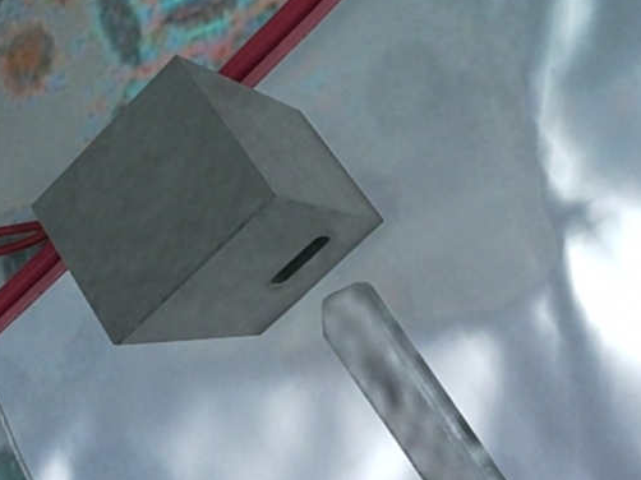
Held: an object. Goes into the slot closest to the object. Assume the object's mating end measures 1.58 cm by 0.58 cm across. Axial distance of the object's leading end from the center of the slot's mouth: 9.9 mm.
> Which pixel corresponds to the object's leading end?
[333, 291]

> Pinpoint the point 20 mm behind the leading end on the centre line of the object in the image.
[384, 364]

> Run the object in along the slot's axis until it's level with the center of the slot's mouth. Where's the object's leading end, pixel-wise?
[309, 257]

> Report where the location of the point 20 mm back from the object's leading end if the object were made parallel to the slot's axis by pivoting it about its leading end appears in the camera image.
[384, 364]

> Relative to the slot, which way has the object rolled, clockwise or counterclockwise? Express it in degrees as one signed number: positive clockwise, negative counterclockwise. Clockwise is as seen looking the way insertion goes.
-6

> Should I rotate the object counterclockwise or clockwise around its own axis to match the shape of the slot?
Clockwise

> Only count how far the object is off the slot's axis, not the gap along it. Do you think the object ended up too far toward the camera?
No

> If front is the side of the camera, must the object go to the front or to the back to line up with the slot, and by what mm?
To the front, 1.7 mm.

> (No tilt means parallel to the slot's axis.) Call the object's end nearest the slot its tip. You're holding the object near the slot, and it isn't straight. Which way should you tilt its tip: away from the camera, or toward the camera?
away

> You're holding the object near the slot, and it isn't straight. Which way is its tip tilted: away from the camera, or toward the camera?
toward

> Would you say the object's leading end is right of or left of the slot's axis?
Right

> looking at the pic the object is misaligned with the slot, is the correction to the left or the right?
to the left
